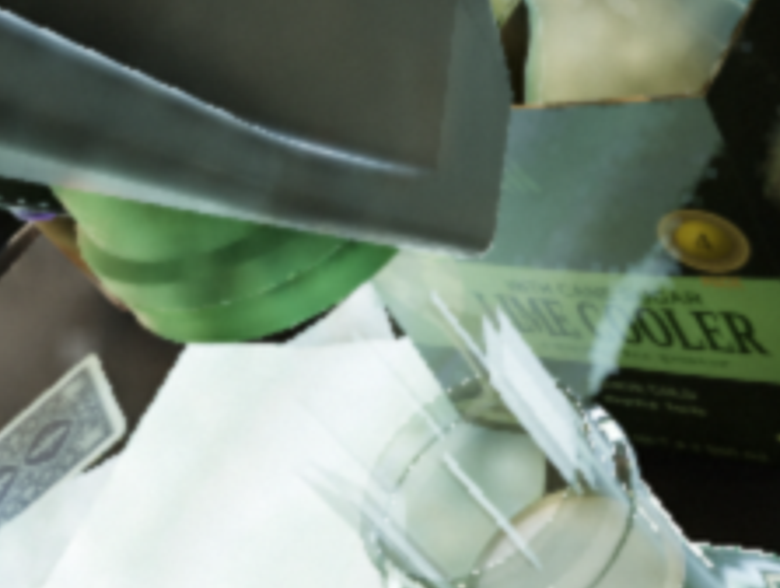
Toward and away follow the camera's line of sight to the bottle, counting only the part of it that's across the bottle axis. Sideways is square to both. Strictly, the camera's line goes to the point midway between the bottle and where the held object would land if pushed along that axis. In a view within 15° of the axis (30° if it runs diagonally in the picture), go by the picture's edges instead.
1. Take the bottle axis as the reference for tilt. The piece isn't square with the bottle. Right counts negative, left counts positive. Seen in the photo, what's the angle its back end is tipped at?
-8°
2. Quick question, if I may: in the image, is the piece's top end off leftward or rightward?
It is off 8° rightward.
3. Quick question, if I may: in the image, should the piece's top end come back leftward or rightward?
It should come back 8° leftward.
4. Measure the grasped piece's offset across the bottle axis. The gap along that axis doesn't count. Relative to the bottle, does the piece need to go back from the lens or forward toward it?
Forward toward the lens, 1.3 mm.
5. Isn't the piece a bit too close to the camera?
No
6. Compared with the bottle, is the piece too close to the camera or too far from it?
Too far
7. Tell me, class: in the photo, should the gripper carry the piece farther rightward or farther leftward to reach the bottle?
It should carry it farther leftward.
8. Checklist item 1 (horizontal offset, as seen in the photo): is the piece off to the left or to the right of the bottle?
Right
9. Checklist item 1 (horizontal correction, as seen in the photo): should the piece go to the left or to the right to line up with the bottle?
Left
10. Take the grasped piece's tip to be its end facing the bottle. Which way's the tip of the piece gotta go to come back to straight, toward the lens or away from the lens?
Toward
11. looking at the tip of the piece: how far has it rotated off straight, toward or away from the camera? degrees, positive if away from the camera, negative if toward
+4°
